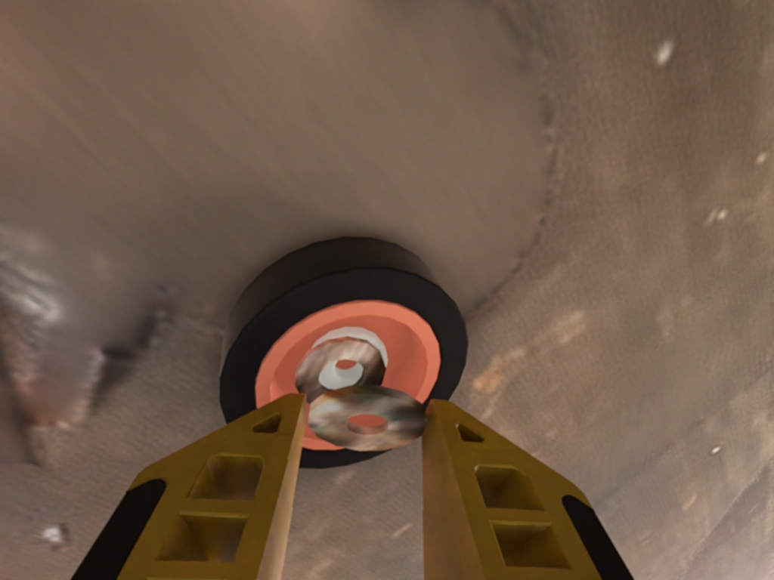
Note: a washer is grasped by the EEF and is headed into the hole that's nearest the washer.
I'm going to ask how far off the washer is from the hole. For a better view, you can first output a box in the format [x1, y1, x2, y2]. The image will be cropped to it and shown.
[170, 230, 510, 570]
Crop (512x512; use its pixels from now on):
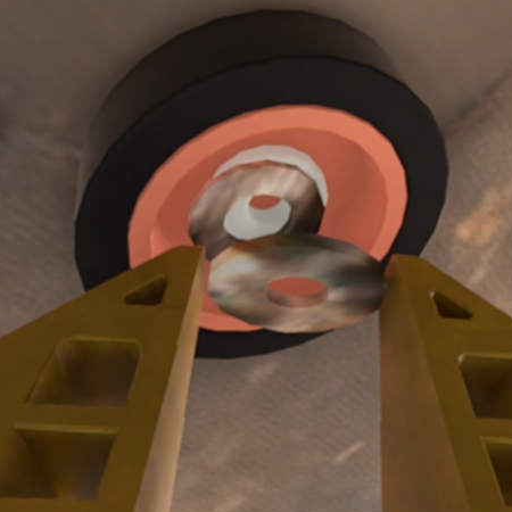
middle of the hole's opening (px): (273, 229)
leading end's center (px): (297, 280)
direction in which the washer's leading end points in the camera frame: [0.00, -0.71, 0.70]
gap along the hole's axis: 11.9 mm
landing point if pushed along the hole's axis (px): (283, 233)

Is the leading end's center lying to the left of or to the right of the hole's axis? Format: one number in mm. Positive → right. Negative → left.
1.6

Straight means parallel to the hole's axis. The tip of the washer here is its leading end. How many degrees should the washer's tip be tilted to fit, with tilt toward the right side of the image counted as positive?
-17°

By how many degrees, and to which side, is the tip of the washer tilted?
17° to the right

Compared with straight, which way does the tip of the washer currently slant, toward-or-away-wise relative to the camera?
Toward the camera

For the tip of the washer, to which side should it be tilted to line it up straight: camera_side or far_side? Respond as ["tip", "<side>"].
["tip", "far_side"]

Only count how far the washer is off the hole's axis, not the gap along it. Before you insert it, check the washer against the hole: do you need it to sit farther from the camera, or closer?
Closer

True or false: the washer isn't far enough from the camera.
False
